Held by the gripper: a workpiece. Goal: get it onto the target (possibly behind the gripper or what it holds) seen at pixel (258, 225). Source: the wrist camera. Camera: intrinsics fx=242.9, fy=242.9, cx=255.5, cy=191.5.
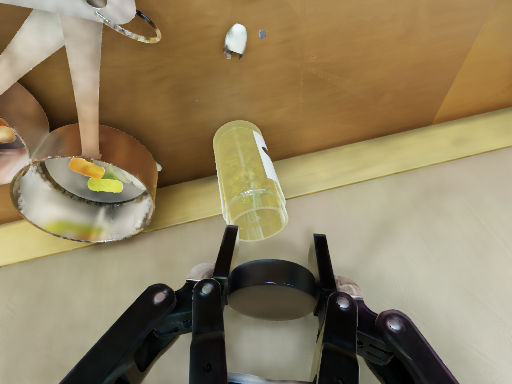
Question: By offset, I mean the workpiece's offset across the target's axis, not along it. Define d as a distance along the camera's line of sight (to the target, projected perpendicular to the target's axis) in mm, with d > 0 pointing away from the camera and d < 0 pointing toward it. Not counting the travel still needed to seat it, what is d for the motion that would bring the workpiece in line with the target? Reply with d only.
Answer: 2.8
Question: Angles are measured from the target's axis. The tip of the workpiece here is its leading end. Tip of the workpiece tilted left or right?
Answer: Right
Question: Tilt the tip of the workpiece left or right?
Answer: Left
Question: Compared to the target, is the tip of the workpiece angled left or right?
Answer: Right.
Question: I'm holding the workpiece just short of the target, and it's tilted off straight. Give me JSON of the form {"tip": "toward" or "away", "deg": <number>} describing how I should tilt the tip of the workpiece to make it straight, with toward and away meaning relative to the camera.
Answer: {"tip": "toward", "deg": 8}
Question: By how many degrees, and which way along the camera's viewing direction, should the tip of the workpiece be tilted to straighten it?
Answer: 8° toward the camera
